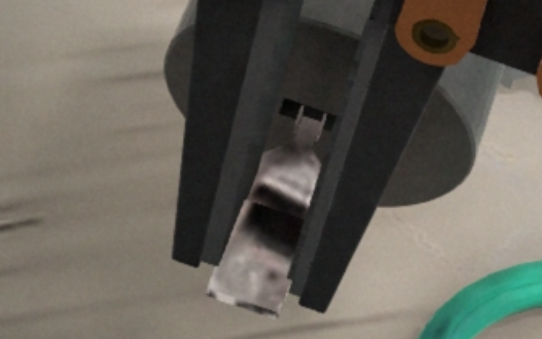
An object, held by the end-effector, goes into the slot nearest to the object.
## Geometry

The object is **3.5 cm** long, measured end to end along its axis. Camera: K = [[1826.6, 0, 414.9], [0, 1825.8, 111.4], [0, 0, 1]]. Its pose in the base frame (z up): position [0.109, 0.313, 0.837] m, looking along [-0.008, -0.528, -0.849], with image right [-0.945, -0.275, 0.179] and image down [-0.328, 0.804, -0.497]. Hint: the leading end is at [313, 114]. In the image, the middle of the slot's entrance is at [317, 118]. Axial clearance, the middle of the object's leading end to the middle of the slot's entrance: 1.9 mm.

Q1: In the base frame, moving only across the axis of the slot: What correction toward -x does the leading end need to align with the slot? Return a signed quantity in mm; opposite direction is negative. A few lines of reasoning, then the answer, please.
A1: Move to the right ≈ 0.9 mm, along [-1.00, 0.00, -0.05]
Move away from the viewer ≈ 3.9 mm, along [0.05, 0.00, -1.00]
x: 0.9 × -1.0 + 3.9 × 0.05 = -0.7 mm
Final answer: +0.7

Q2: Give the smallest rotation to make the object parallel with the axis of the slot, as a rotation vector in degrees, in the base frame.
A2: [7, 0, 0]

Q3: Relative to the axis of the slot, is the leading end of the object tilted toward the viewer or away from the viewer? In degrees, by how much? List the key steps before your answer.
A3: Leading end at [313, 114]
30 mm back along its center line: [253, 275]
If it were straight, that would be at [255, 266]
The difference has a component of 10.1 px away from the viewer
At about 2.72 px/mm, that's 10.1 / 2.72 = 3.7 mm
Its back end leans asin(3.7 / 30) = 7° that way, so its leading end points toward the viewer
Final answer: Toward, 7°

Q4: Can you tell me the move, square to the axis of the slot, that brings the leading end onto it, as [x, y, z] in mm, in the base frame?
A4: [-0.7, 0.0, -3.9]

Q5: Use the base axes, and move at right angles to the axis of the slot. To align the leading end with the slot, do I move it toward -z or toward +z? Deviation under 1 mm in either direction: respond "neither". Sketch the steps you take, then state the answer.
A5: Move to the right ≈ 0.9 mm, along [-1.00, 0.00, -0.05]
Move away from the viewer ≈ 3.9 mm, along [0.05, 0.00, -1.00]
z: 0.9 × -0.05 + 3.9 × -1.0 = -3.9 mm
Final answer: -z

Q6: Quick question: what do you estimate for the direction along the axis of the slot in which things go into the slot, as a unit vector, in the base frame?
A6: [0.00, -1.00, 0.00]

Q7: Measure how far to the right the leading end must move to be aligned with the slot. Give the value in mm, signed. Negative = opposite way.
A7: +0.9

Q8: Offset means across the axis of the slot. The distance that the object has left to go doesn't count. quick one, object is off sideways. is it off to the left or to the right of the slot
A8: to the left

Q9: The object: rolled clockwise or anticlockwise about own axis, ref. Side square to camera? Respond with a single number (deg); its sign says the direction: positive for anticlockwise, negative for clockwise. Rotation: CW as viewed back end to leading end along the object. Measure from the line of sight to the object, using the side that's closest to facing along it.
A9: +3

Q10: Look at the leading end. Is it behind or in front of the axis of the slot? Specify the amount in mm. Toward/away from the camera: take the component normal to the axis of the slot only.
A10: In front, 3.9 mm

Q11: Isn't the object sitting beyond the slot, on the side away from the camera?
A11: No
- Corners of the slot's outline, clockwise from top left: [282, 96], [356, 122], [351, 139], [278, 113]
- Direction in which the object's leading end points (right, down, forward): [0.30, -0.86, 0.42]
